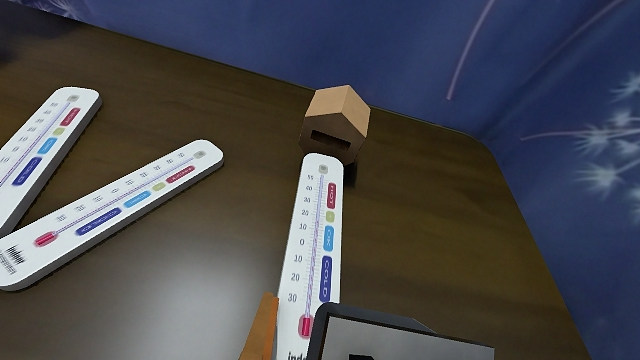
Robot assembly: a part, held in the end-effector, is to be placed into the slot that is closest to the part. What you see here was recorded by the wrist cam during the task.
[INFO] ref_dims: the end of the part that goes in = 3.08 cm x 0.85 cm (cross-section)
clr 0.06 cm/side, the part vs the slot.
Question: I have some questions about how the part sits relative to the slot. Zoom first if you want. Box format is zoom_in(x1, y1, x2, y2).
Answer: zoom_in(180, 80, 430, 330)
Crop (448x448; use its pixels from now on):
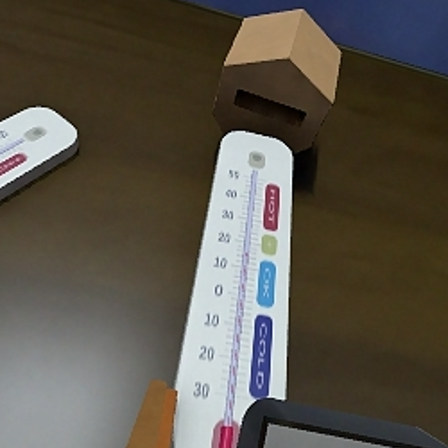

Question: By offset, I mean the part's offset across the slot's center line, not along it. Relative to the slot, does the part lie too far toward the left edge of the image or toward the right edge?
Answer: It lies too far toward the left edge.

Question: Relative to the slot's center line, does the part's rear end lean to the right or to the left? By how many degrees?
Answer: 7 deg right

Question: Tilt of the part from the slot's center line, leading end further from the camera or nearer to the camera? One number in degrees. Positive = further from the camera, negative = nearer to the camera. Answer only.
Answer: +2

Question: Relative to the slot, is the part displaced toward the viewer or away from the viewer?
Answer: Away from the viewer

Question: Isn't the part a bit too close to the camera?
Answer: No

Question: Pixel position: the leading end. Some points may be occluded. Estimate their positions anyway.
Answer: (257, 140)

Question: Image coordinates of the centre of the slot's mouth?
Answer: (269, 108)

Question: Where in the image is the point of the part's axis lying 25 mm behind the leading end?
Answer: (252, 183)

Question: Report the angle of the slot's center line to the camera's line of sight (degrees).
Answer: 40

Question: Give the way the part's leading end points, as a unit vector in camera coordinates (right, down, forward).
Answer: [0.08, -0.73, 0.68]

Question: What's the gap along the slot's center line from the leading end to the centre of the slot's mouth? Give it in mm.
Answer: 13.1 mm

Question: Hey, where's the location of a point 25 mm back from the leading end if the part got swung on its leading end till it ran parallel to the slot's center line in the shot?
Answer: (244, 182)

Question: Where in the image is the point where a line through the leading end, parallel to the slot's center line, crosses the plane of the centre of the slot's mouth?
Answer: (262, 121)
